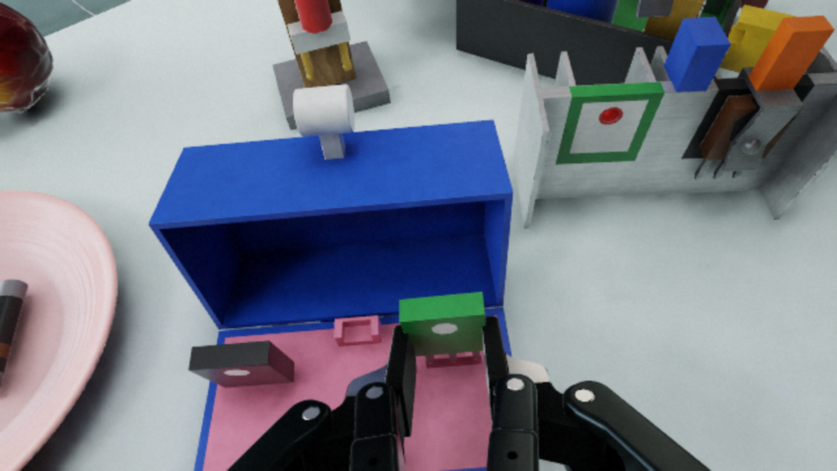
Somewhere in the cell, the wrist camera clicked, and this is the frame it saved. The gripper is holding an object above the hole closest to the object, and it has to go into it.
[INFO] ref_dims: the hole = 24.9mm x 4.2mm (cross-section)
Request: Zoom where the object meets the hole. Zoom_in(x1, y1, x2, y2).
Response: zoom_in(410, 270, 550, 410)
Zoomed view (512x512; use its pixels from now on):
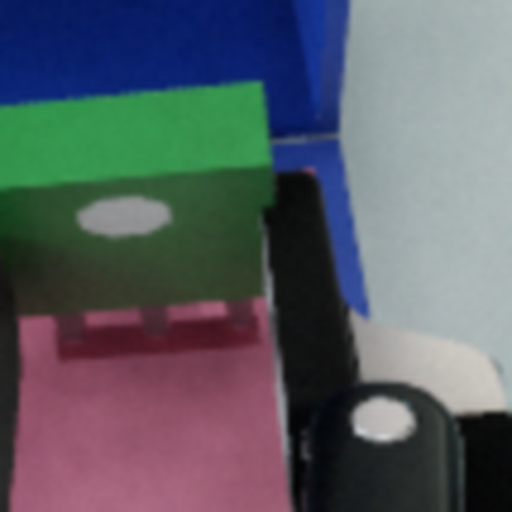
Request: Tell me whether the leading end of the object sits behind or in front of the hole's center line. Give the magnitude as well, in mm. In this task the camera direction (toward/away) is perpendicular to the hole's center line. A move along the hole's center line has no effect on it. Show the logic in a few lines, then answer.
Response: Bottom at (159,333), hole at (157,337)
Gap along the axis ≈ 1.4 mm
Pushed straight in, it lands at (160,337)
Its miss has a component of 0.8 px away from the viewer
Scale that way ≈ 8.01 px/mm
Offset = 0.8 / 8.01 = 0.1 mm
Final answer: behind, 0.1 mm
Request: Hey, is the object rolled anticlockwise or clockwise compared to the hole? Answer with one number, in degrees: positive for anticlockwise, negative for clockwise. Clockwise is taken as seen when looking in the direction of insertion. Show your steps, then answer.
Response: Across its bottom, its midline runs from (70,340) to (249,325)
Matched to the hole, that would run from (71,342) to (249,323)
So it's rolled about 2° clockwise
Final answer: -2
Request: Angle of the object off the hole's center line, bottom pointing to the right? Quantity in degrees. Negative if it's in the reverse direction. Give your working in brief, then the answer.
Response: Bottom at (159,333)
50 mm back along its center line: (116,154)
If it were straight, that would be at (157,155)
The difference has a component of 41.6 px to the left
At about 10.21 px/mm, that's 41.6 / 10.21 = 4.1 mm
Its upper end leans asin(4.1 / 50) = 5° that way, so its bottom points to the right
Final answer: +5
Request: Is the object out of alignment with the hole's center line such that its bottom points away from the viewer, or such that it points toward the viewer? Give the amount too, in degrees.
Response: 0 degrees
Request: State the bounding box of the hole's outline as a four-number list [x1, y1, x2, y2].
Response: [56, 314, 259, 361]
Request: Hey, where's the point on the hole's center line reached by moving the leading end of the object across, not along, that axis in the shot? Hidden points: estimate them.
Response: (157,333)
